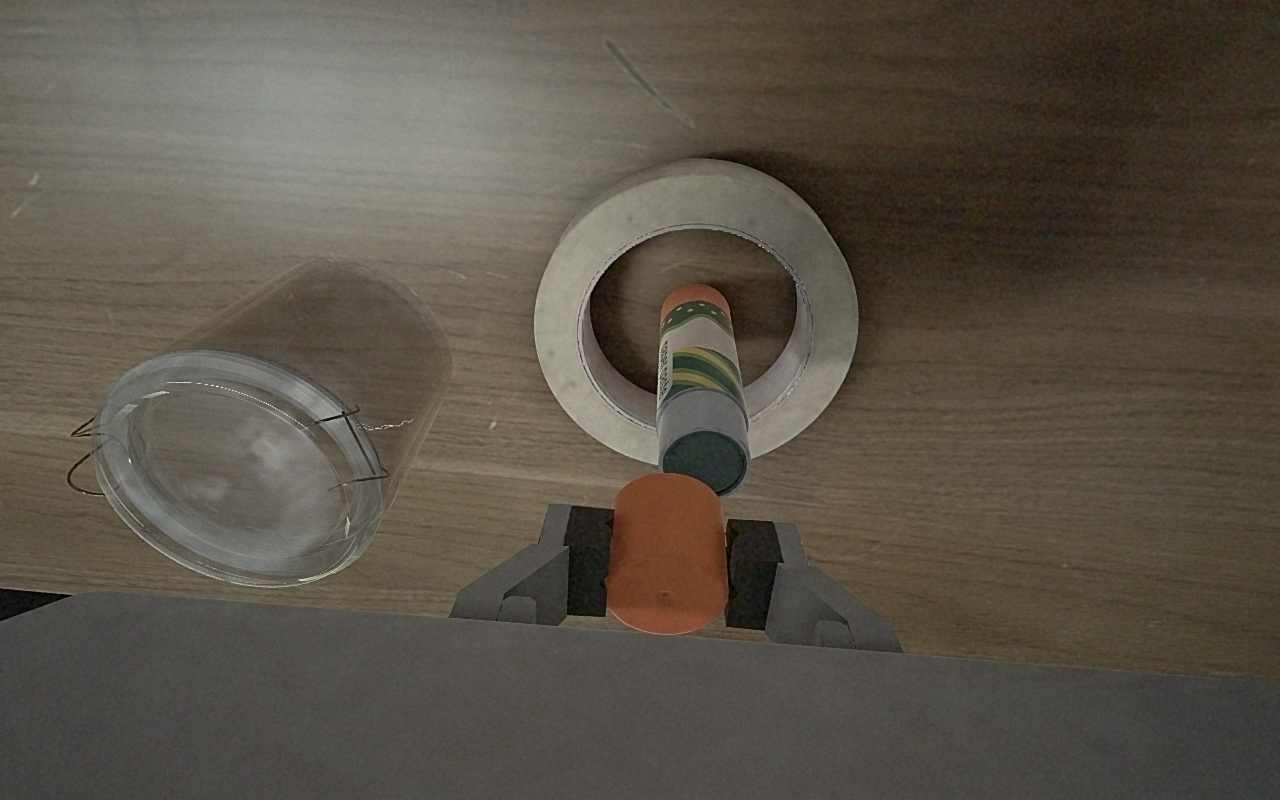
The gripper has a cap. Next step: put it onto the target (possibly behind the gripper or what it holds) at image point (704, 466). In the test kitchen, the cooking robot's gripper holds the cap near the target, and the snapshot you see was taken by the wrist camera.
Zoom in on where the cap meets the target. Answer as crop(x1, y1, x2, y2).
crop(570, 390, 840, 660)
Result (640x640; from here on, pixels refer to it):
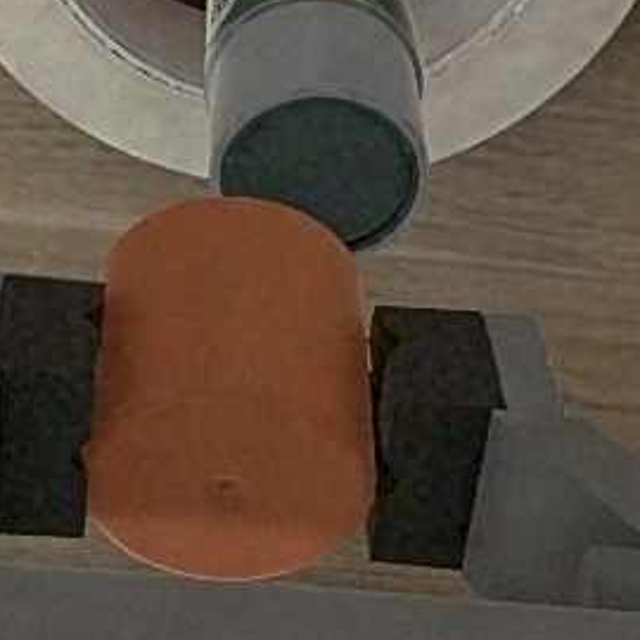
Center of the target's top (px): x=319, y=180
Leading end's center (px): x=229, y=295
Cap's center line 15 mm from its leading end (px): x=227, y=411
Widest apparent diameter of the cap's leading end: 265 px
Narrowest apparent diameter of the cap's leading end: 189 px
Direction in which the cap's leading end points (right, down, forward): [0.05, -0.58, 0.81]
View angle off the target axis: 37 degrees
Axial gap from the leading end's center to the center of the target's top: 20.0 mm
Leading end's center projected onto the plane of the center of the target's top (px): x=232, y=176

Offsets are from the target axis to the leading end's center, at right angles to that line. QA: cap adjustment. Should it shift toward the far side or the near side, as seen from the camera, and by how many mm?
Far side, 0.7 mm

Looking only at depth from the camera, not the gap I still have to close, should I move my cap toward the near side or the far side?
Toward the far side.

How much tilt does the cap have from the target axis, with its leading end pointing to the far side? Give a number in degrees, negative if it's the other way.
-5

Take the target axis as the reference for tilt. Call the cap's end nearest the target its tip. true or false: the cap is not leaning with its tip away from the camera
true

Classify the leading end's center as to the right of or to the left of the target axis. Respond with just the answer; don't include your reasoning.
Left
